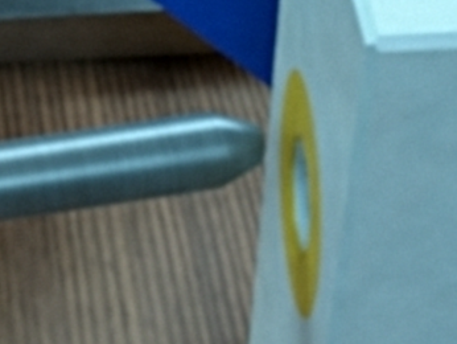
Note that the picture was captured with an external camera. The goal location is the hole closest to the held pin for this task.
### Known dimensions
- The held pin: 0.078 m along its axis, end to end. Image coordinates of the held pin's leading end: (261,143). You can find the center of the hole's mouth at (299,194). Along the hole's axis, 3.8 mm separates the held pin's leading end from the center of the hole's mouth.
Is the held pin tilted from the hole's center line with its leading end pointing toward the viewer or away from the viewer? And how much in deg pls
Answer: away, 7°
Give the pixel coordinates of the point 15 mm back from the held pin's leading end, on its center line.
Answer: (119,164)
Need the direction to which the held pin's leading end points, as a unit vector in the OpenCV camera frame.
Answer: [0.98, -0.15, 0.13]
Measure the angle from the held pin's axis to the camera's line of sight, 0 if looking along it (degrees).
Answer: 74°
